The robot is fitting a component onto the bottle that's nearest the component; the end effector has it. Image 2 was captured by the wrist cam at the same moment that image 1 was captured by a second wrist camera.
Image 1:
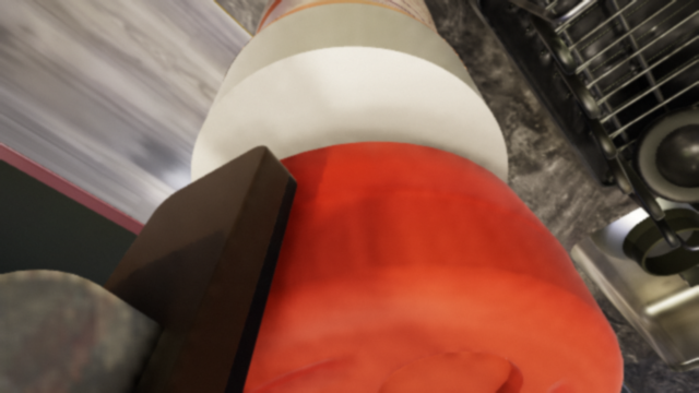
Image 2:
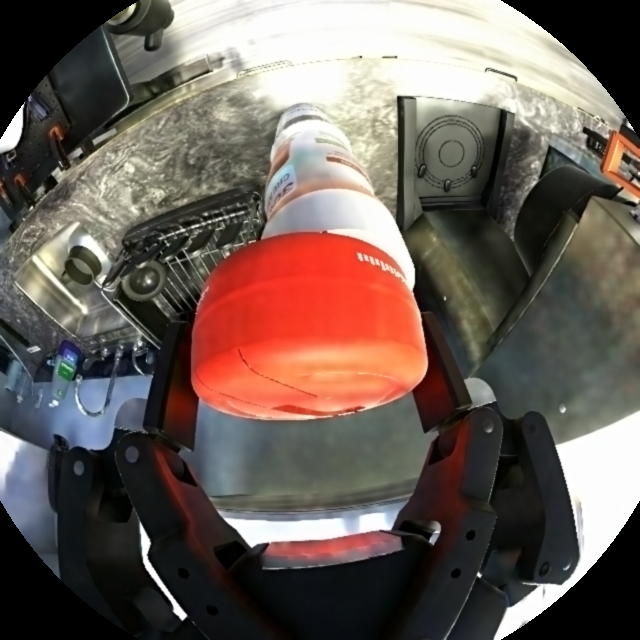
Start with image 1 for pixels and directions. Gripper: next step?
Swing the component's tail end 4° left and 2° away from the camera, pivoting on its leading end. Move the component 2 mm left and 16 mm toward the camera. Then slide it straight on.
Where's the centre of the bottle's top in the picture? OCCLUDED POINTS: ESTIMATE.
(350, 199)
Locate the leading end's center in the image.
(363, 289)
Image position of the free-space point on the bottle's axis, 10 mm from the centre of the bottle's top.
(351, 230)
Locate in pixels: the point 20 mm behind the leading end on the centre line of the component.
(377, 375)
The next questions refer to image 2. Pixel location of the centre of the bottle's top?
(337, 298)
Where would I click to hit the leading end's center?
(304, 313)
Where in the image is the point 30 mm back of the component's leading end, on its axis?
(311, 396)
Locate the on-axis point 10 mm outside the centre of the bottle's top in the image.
(341, 317)
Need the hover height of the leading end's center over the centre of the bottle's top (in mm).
12 mm
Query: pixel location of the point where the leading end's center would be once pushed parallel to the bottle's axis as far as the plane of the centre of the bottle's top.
(302, 289)
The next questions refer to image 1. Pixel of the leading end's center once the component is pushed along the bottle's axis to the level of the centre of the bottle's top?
(361, 251)
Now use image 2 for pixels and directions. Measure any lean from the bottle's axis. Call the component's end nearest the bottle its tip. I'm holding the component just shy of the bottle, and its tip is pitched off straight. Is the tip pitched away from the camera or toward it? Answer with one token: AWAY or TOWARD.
TOWARD
